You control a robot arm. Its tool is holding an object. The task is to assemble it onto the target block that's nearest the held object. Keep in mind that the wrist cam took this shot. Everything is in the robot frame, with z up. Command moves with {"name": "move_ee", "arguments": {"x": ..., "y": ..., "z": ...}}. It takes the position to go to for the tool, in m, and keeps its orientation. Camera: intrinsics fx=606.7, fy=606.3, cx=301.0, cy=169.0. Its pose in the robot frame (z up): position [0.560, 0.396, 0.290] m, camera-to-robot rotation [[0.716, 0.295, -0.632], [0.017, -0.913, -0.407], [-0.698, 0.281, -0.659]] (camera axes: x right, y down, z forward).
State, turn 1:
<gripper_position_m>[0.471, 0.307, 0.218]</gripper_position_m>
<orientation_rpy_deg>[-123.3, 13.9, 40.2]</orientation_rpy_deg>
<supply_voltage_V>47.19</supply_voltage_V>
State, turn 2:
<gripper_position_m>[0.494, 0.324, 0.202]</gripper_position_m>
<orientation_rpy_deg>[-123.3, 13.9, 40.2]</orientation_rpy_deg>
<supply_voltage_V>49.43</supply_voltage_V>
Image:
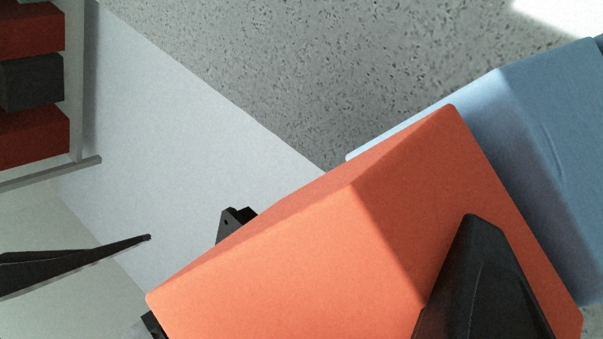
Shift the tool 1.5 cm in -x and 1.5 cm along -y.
{"name": "move_ee", "arguments": {"x": 0.479, "y": 0.309, "z": 0.202}}

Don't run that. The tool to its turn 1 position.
{"name": "move_ee", "arguments": {"x": 0.471, "y": 0.307, "z": 0.218}}
